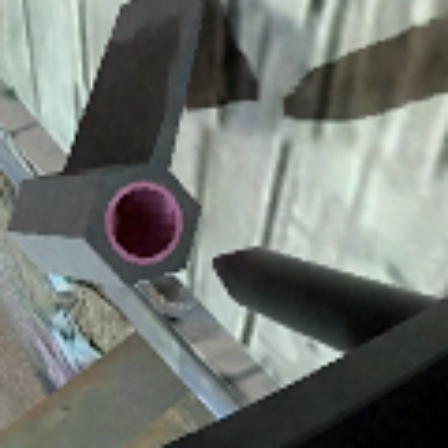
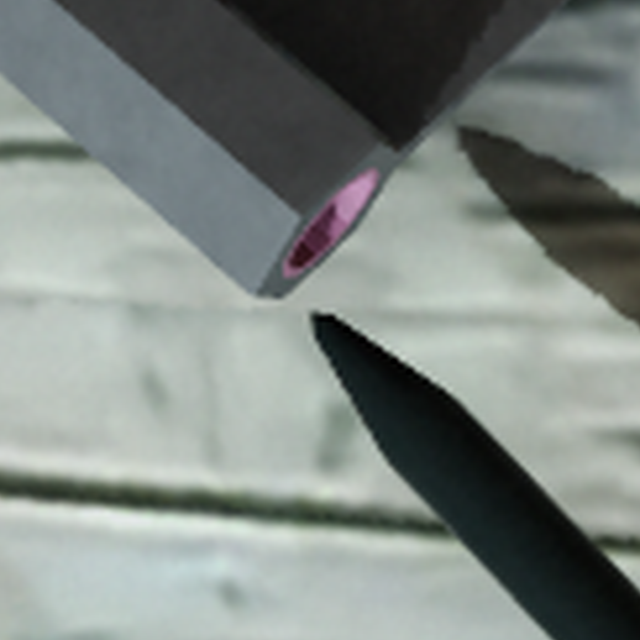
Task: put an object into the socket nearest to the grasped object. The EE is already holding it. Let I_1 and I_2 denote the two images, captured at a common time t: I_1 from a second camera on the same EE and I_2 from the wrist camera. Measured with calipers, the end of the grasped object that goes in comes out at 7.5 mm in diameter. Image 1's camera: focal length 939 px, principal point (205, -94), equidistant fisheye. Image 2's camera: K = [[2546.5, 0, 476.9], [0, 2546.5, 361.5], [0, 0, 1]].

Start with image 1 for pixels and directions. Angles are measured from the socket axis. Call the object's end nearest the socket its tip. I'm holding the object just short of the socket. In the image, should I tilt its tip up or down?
Down

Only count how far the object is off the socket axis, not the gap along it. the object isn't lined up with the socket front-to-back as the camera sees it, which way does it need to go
forward, toward the camera

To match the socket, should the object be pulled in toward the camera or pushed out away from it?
Pulled in

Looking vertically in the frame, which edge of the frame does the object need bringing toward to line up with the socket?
The top edge

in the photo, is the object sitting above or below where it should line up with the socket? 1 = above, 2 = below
2

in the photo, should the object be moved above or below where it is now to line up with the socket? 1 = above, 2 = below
1

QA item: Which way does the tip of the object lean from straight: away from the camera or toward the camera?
The tip leans 9° away from the camera.

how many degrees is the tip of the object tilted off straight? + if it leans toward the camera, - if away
-9°
